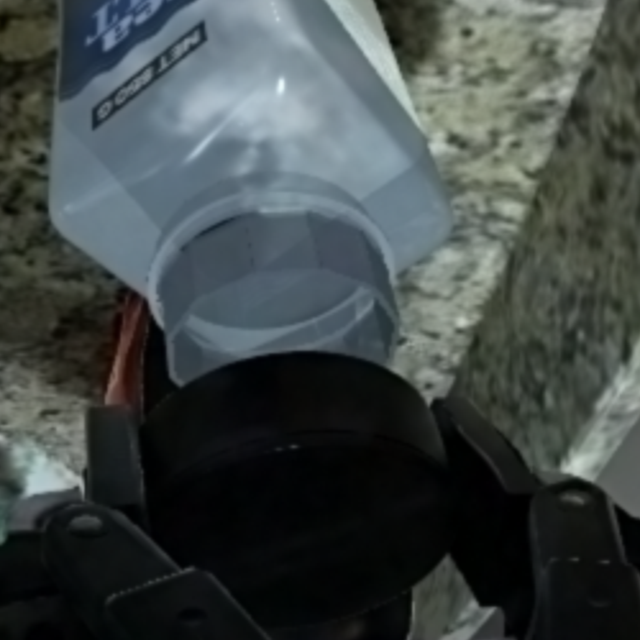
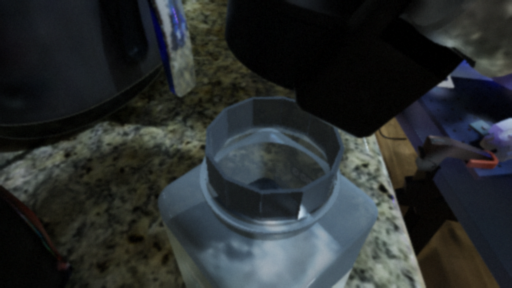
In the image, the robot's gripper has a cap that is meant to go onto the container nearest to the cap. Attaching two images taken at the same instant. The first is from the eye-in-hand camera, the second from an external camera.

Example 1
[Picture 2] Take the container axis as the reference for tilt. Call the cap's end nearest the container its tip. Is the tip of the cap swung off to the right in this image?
No.

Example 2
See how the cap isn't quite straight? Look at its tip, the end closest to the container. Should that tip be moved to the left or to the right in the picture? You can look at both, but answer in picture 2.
Right

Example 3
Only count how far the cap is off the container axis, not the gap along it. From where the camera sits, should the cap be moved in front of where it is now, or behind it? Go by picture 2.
in front

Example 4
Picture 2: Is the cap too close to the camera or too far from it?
Too far

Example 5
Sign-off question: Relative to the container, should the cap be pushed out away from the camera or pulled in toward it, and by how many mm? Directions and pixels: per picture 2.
In toward the camera, 7.2 mm

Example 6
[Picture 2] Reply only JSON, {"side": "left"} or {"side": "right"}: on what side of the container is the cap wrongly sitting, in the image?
{"side": "right"}

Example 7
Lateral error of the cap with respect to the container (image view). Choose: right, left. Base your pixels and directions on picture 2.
Right
